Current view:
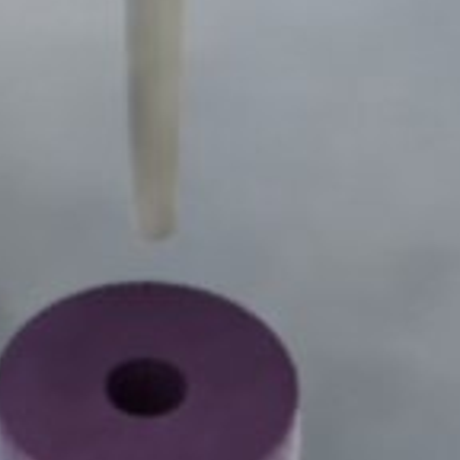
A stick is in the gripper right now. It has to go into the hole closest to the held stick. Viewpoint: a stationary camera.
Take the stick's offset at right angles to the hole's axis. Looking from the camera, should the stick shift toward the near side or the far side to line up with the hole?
Near side
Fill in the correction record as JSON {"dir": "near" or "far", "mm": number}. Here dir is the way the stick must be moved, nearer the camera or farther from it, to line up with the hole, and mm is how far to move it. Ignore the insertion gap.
{"dir": "near", "mm": 10.1}
